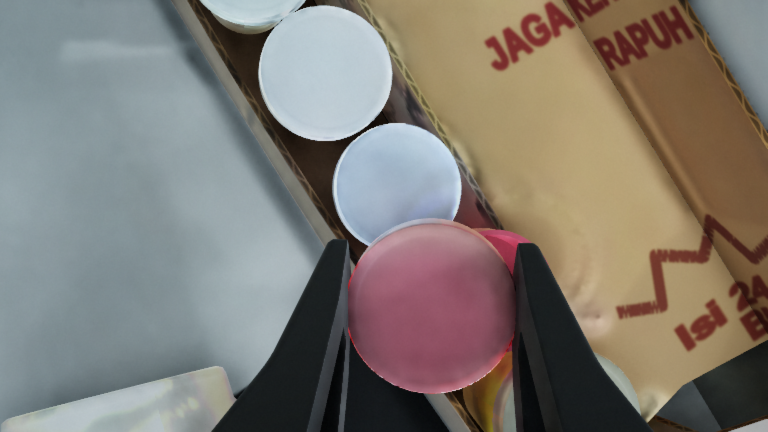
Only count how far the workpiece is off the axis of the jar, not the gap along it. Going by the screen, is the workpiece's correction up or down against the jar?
The correction is up on the screen.
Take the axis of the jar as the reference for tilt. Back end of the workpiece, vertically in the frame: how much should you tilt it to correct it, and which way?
10°, up
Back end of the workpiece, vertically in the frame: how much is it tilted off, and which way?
10°, down
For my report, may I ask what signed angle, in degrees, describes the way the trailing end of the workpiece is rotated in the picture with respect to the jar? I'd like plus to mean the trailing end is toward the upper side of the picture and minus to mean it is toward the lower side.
-10°
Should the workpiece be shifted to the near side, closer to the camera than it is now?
No
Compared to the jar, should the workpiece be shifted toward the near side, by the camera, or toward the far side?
Toward the far side, 16 mm.
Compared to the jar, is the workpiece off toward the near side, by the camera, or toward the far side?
Toward the near side, 16 mm.
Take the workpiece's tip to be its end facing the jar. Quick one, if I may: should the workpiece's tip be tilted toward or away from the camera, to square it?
Toward
